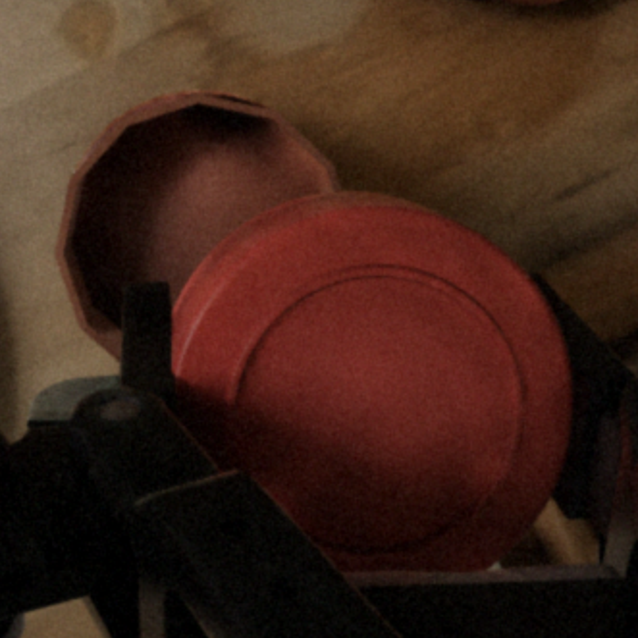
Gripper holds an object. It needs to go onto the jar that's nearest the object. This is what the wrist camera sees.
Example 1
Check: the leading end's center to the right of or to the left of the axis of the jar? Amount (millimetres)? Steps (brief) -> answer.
Leading end at x=345, y=379, jar at x=205, y=247
Gap along the axis ≈ 19.4 mm
Pushed straight on, it lands at x=325, y=350
Its miss has a component of 121.0 px to the right
Scale that way ≈ 5.96 px/mm
Offset = 121.0 / 5.96 = 20.3 mm
Answer: right, 20.3 mm
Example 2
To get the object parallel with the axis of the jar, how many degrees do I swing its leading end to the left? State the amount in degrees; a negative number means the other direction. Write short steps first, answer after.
Leading end at x=345, y=379
20 mm back along its center line: x=375, y=413
If it were straight, that would be at x=372, y=417
The difference has a component of 3.0 px to the right
At about 7.58 px/mm, that's 3.0 / 7.58 = 0.4 mm
Its back end leans asin(0.4 / 20) = 1° that way, so its leading end points to the left
Answer: -1
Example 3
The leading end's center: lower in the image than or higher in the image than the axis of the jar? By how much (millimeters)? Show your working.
Leading end at x=345, y=379, jar at x=205, y=247
Gap along the axis ≈ 19.4 mm
Pushed straight on, it lands at x=325, y=350
Its miss has a component of 103.8 px toward the bottom of the picture
Scale that way ≈ 5.88 px/mm
Offset = 103.8 / 5.88 = 17.7 mm
Answer: lower, 17.7 mm
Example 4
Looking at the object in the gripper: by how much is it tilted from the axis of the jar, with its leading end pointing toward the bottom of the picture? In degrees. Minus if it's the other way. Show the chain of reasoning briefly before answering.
Leading end at x=345, y=379
20 mm back along its center line: x=375, y=413
If it were straight, that would be at x=372, y=417
The difference has a component of 3.6 px toward the top of the picture
At about 7.38 px/mm, that's 3.6 / 7.38 = 0.5 mm
Its back end leans asin(0.5 / 20) = 1° that way, so its leading end points toward the bottom of the picture
Answer: 1
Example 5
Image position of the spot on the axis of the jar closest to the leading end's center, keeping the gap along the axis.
x=211, y=263
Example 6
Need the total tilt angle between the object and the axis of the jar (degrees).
2 degrees
